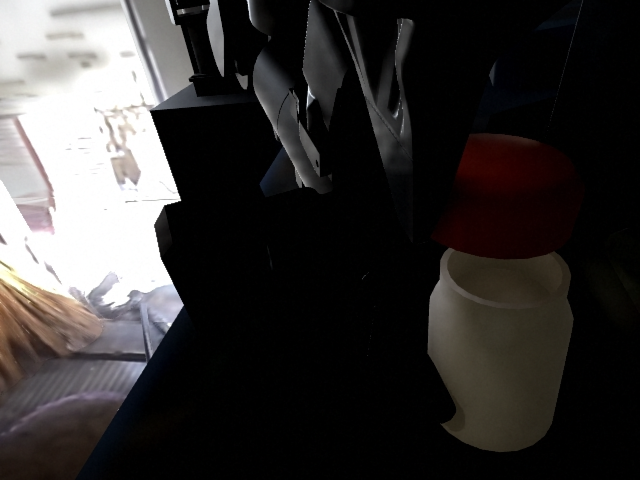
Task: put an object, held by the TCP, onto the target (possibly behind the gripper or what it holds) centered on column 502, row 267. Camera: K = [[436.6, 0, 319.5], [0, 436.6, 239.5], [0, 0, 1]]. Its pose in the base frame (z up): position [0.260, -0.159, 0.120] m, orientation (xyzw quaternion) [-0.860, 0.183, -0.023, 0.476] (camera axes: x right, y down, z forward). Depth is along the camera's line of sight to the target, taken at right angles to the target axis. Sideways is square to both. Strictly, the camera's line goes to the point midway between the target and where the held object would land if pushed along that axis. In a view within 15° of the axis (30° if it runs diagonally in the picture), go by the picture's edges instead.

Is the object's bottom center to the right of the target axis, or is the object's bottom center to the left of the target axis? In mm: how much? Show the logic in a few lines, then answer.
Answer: Bottom at (486, 214), target at (502, 267)
Gap along the axis ≈ 13.8 mm
Pushed straight on, it lands at (483, 254)
Its miss has a component of 20.1 px to the left
Scale that way ≈ 3.74 px/mm
Offset = 20.1 / 3.74 = 5.4 mm
=> Left, 5.4 mm
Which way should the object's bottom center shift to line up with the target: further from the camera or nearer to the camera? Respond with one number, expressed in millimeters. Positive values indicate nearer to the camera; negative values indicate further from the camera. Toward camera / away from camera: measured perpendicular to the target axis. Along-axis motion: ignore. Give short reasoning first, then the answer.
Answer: Bottom at (486, 214), target at (502, 267)
Gap along the axis ≈ 13.8 mm
Pushed straight on, it lands at (483, 254)
Its miss has a component of 10.5 px further from the camera
Scale that way ≈ 2.06 px/mm
Offset = 10.5 / 2.06 = 5.1 mm
=> +5.1
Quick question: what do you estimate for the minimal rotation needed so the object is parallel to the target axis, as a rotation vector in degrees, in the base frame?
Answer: [-3, -5, 0]
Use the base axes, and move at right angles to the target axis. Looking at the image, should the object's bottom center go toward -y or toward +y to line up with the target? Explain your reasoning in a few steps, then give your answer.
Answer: Move to the right ≈ 5.4 mm, along [0.76, -0.66, 0.00]
Move further from the camera ≈ -5.1 mm, along [0.66, 0.76, 0.00]
y: 5.4 × -0.66 + -5.1 × 0.76 = -7.4 mm
=> -y
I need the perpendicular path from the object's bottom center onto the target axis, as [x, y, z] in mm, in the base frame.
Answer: [0.7, -7.4, 0.0]
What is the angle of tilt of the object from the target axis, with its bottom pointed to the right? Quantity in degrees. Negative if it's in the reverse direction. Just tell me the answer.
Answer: -6
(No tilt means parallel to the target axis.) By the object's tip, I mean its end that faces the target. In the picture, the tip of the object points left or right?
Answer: left
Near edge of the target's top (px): (499, 308)
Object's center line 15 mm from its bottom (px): (497, 164)
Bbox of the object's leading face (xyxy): [409, 180, 571, 259]
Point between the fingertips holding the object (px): (488, 216)
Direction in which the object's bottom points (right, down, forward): [0.03, 0.83, 0.56]
